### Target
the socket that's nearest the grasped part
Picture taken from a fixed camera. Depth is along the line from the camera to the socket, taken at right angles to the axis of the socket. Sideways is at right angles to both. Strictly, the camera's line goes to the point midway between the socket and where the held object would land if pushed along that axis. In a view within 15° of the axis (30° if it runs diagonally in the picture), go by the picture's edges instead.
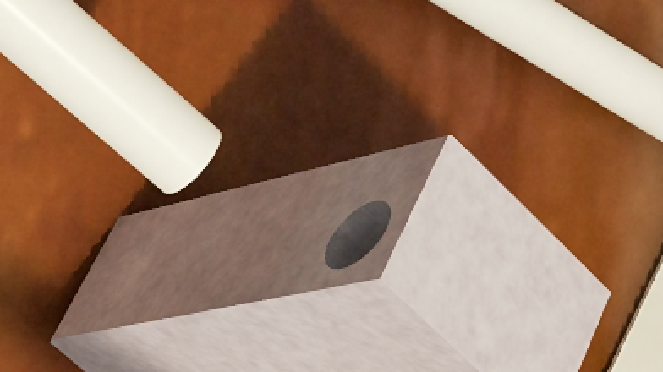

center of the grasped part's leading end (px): (192, 162)
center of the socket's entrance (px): (357, 234)
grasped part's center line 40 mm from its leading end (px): (34, 24)
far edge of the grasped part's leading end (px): (183, 152)
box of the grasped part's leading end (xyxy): [163, 129, 221, 194]
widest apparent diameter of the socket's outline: 86 px
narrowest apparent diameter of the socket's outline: 40 px
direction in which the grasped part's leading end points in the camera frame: [0.71, 0.61, 0.35]
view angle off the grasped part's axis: 72°
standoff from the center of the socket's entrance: 35 mm
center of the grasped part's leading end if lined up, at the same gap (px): (237, 122)
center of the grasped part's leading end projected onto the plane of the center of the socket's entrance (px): (313, 272)
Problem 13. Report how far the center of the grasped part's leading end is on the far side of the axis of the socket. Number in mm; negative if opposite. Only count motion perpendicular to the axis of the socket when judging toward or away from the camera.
3
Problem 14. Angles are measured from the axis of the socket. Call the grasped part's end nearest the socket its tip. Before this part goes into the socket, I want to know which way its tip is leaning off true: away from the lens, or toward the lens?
Toward the lens
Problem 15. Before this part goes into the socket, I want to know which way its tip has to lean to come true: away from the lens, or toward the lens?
Away from the lens
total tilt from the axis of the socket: 5°
